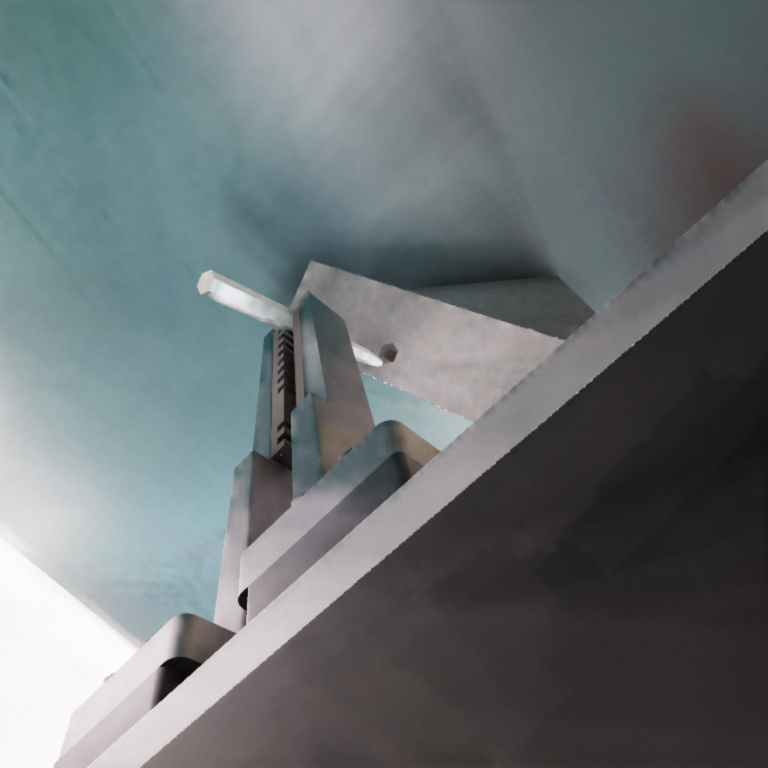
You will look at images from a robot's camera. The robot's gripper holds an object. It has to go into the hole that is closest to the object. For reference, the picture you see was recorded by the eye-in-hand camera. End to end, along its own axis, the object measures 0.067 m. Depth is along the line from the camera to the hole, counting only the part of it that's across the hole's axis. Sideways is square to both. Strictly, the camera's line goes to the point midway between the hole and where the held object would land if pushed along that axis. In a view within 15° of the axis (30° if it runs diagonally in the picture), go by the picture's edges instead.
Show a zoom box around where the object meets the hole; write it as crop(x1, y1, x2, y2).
crop(330, 330, 430, 430)
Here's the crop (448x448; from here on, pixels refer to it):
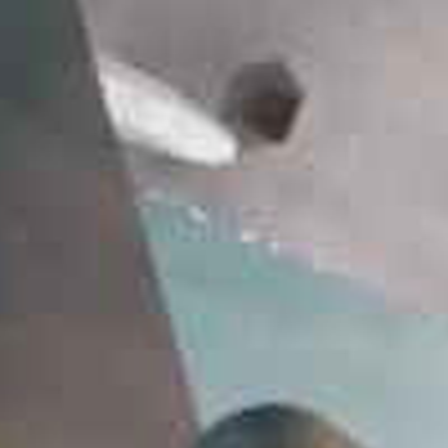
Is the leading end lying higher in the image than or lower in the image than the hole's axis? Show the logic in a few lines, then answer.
Leading end at [222, 148], hole at [260, 104]
Gap along the axis ≈ 5.7 mm
Pushed straight in, it lands at [269, 170]
Its miss has a component of 55.3 px toward the bottom of the picture
Scale that way ≈ 14.43 px/mm
Offset = 55.3 / 14.43 = 3.8 mm
=> Lower
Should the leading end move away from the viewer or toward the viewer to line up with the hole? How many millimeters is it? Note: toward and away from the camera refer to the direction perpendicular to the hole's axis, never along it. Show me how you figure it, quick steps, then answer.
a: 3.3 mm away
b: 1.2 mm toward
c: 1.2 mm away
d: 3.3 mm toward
Leading end at [222, 148], hole at [260, 104]
Gap along the axis ≈ 5.7 mm
Pushed straight in, it lands at [269, 170]
Its miss has a component of 37.1 px toward the viewer
Scale that way ≈ 11.36 px/mm
Offset = 37.1 / 11.36 = 3.3 mm
=> a
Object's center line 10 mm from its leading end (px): [135, 107]
